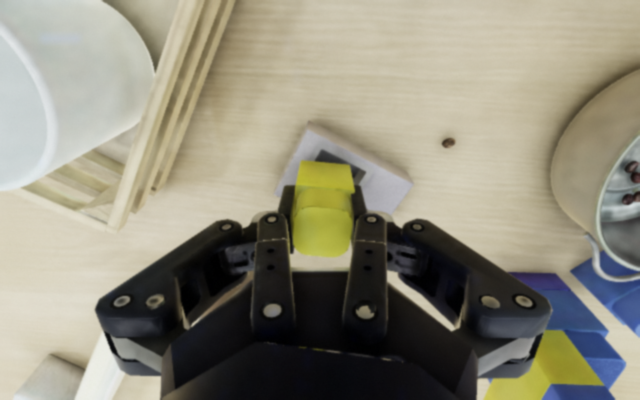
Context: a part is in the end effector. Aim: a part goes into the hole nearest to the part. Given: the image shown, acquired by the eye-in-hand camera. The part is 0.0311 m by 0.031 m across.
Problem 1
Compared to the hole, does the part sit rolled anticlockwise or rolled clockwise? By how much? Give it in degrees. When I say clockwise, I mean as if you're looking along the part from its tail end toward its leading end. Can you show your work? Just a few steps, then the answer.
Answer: Across its leading end, its midline runs from (298, 183) to (346, 187)
Matched to the hole, that would run from (301, 174) to (343, 195)
So it's rolled about 22° anticlockwise
Answer: Anticlockwise, 22°
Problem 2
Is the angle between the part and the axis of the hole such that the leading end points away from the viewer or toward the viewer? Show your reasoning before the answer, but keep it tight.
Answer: Leading end at (323, 185)
50 mm back along its center line: (322, 224)
If it were straight, that would be at (322, 227)
The difference has a component of 2.3 px toward the viewer
At about 1.67 px/mm, that's 2.3 / 1.67 = 1.4 mm
Its tail end leans asin(1.4 / 50) = 2° that way, so its leading end points away from the viewer
Answer: Away
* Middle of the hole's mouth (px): (331, 181)
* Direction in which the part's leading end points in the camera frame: [0.01, -0.44, 0.90]
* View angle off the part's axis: 24°
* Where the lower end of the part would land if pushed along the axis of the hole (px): (323, 184)
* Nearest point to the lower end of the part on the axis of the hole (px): (331, 182)
